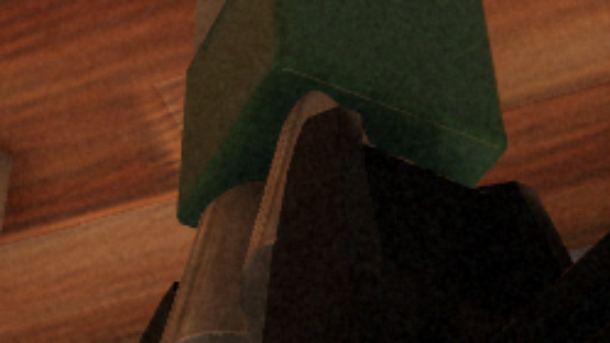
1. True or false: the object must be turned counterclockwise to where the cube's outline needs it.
True

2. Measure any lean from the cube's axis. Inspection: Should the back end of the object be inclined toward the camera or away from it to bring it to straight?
The back end should be inclined 7° away from the camera.

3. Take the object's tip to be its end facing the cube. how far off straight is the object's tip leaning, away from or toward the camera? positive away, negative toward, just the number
+7°

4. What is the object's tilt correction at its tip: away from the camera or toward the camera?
The tip needs 7° toward the camera.

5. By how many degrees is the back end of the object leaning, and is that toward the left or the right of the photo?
9°, toward the left.

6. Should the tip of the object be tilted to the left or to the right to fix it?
The tip should be tilted to the left.

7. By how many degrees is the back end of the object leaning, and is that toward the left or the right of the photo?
9°, toward the left.
